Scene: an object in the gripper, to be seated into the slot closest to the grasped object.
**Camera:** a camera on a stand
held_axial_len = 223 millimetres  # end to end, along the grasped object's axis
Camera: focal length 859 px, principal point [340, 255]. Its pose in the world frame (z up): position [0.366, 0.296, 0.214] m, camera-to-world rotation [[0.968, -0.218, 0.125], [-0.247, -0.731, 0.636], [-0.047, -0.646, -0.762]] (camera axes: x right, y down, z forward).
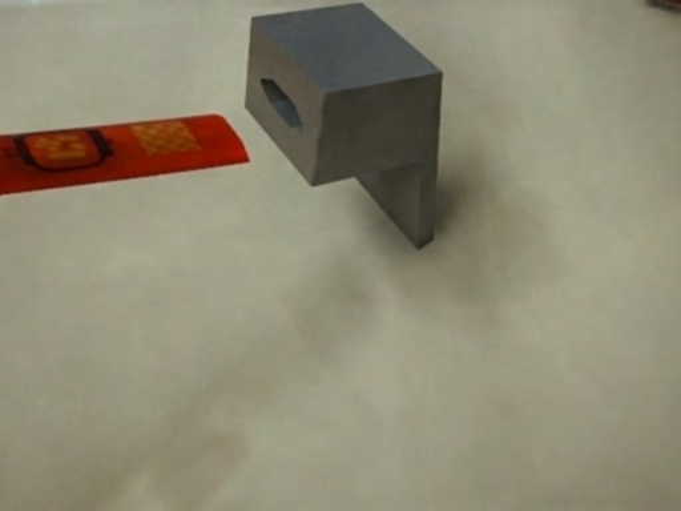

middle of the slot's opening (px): [281, 103]
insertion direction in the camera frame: [0.86, -0.24, 0.46]
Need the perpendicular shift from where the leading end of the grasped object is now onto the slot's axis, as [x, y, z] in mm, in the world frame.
[1.4, 0.9, 6.8]
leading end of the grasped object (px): [232, 136]
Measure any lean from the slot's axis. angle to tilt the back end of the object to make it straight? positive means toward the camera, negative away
-3°
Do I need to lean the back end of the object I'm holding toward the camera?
No.
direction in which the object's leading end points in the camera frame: [0.84, -0.17, 0.52]
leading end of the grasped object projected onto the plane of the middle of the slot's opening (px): [279, 126]
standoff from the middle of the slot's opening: 13.6 mm
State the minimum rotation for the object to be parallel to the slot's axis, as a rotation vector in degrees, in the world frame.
[1, -5, 0]
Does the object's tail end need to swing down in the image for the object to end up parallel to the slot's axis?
yes
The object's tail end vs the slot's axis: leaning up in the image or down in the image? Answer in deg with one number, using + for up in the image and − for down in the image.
4
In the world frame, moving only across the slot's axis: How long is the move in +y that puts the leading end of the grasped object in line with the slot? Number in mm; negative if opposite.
0.9
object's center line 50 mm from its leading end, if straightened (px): [33, 175]
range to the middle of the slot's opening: 22.6 cm
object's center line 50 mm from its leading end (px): [32, 158]
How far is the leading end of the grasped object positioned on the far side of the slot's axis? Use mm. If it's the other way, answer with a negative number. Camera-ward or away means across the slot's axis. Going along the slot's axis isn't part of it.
4.0
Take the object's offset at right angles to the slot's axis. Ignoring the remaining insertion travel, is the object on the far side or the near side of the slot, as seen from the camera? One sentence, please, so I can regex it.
It is on the far side.
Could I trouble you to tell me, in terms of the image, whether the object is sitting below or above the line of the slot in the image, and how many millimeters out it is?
Below, 5.8 mm
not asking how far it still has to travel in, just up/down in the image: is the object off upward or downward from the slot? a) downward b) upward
a
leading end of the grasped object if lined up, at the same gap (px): [233, 112]
